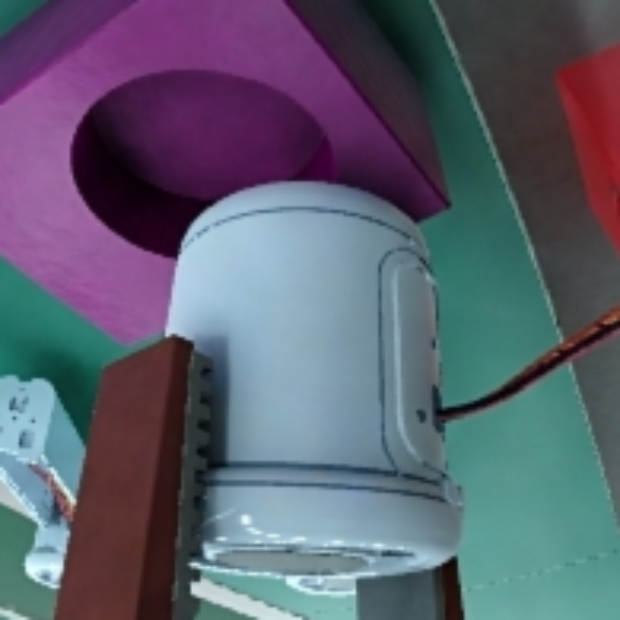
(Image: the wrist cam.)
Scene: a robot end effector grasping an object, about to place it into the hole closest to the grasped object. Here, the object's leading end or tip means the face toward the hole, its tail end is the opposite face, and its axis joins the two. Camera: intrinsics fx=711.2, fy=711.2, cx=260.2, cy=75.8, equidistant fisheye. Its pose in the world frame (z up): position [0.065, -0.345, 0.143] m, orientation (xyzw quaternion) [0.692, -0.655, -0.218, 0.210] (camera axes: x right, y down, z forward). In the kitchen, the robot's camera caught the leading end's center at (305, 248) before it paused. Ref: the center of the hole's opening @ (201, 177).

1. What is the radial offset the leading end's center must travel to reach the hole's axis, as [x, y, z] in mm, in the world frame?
[14.8, 21.5, 0.0]
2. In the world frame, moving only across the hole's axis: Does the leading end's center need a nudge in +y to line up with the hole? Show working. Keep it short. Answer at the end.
Move right ≈ -21.4 mm, along [0.01, -1.00, 0.00]
Move away from the camera ≈ -15.0 mm, along [-1.00, -0.01, 0.00]
y: -21.4 × -1.0 + -15.0 × -0.01 = 21.5 mm
Answer: Yes
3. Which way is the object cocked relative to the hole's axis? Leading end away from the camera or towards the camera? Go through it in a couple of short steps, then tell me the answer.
If it were straight, the object would be seen about 49° from end-on
It's seen about 58° from end-on
Its tail end leans 58 - 49 = 9° away from the camera, so its leading end points towards the camera
Answer: Towards
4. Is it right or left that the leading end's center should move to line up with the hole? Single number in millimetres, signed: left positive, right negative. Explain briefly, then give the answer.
Leading end at (305, 248), hole at (201, 177)
Gap along the axis ≈ 4.1 mm
Pushed straight in, it lands at (304, 233)
Its miss has a component of 105.7 px right
Scale that way ≈ 4.94 px/mm
Offset = 105.7 / 4.94 = 21.4 mm
Answer: +21.4
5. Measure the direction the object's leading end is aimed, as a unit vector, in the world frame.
[0.15, -0.03, -0.99]
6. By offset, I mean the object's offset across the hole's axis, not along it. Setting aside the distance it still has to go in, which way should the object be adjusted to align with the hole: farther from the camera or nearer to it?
Nearer
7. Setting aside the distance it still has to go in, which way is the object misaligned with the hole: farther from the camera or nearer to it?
Farther
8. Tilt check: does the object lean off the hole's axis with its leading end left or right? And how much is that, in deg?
2° right
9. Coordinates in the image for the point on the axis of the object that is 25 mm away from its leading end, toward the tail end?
(300, 359)
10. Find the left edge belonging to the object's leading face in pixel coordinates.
(189, 239)
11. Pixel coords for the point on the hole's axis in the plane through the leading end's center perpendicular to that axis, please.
(199, 192)
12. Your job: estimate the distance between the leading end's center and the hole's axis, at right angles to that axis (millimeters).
26.1
